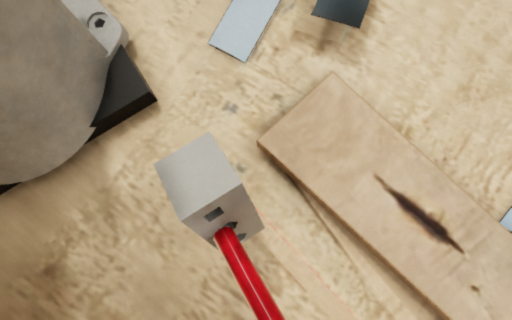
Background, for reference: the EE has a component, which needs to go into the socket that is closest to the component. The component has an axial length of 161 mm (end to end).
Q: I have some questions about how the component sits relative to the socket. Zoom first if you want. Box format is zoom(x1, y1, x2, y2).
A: zoom(170, 210, 270, 310)
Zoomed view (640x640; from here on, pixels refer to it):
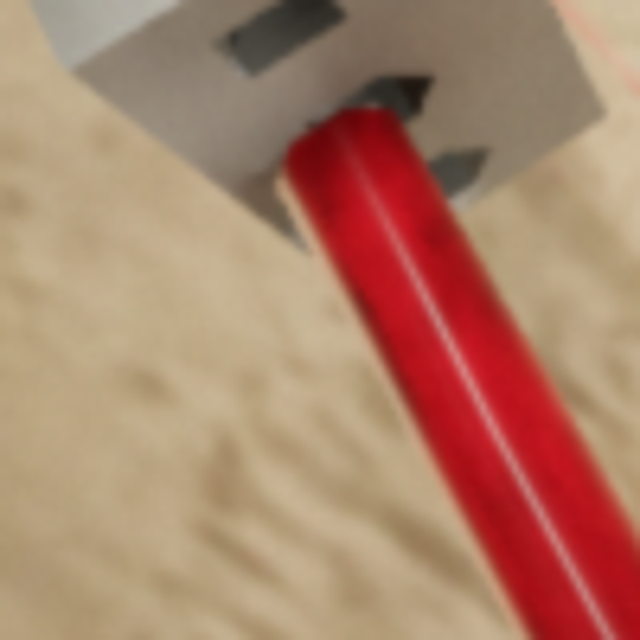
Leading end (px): (328, 136)
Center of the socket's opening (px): (364, 119)
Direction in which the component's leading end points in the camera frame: [-0.51, -0.71, 0.48]
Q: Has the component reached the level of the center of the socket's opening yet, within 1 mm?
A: Yes
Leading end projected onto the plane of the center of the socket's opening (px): (326, 132)
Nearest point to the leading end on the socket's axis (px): (366, 123)
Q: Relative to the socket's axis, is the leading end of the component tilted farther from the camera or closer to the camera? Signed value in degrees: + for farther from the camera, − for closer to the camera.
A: -1
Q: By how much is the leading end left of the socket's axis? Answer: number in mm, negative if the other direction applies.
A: 3
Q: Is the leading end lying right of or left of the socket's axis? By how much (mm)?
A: Left, 3 mm
